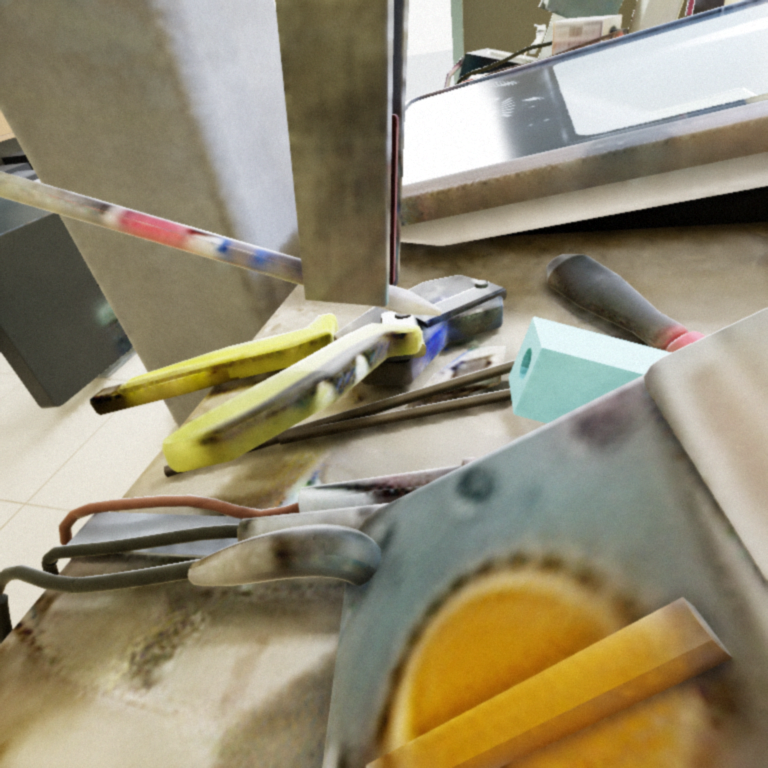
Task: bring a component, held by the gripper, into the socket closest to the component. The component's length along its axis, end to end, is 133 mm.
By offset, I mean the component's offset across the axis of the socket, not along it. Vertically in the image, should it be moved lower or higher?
Lower
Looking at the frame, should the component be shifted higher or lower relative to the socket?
Lower
